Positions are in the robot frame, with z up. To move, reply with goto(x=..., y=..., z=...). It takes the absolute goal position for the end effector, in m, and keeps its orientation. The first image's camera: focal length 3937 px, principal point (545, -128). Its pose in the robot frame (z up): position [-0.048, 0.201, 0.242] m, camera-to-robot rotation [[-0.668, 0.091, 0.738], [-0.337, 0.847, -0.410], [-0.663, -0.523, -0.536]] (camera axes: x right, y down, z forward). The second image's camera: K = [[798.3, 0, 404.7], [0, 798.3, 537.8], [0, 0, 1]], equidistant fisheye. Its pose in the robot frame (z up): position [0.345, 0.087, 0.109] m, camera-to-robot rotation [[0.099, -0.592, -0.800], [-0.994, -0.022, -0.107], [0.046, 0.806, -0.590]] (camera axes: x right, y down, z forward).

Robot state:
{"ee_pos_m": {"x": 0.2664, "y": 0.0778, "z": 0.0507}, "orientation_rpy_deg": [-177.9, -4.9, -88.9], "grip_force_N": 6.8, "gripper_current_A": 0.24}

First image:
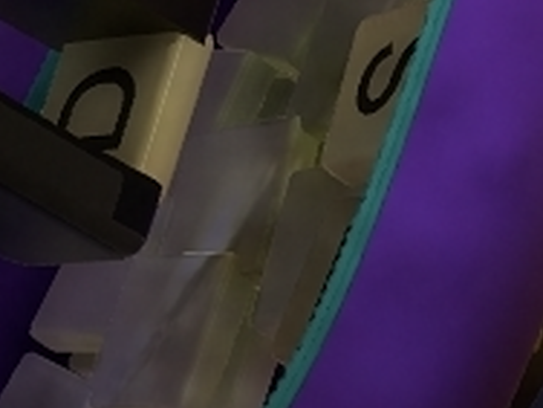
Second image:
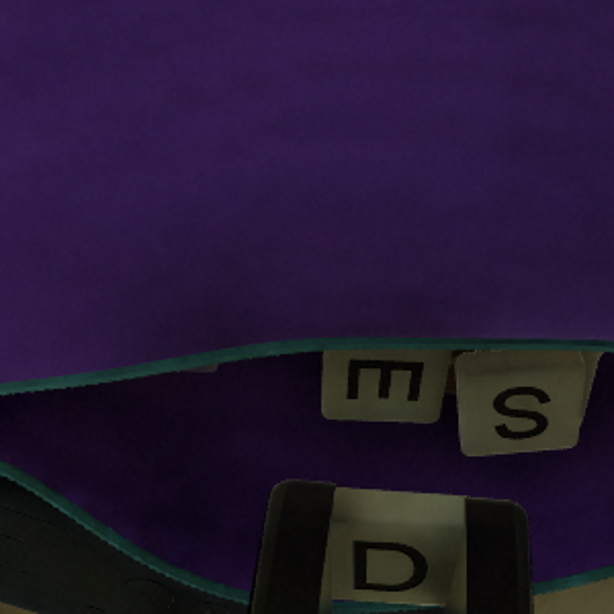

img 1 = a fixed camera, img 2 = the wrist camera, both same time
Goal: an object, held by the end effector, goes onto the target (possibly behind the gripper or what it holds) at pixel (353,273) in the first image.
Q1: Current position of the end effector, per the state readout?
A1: {"x": 0.2664, "y": 0.0778, "z": 0.0507}

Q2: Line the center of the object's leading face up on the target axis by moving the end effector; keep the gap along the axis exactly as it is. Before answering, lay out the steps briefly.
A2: Now at {"x": 0.2664, "y": 0.0778, "z": 0.0507}
Move by {"x": -0.0016, "y": 0.0000, "z": 0.0000}
x: 0.2664 - 0.0016 = 0.2648
y: 0.0778 + 0.0000 = 0.0778
z: 0.0507 + 0.0000 = 0.0507
=> goto(x=0.2648, y=0.0778, z=0.0507)

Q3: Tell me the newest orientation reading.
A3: [-177.9, -4.9, -88.9]

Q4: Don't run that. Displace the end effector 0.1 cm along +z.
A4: goto(x=0.2664, y=0.0778, z=0.0517)
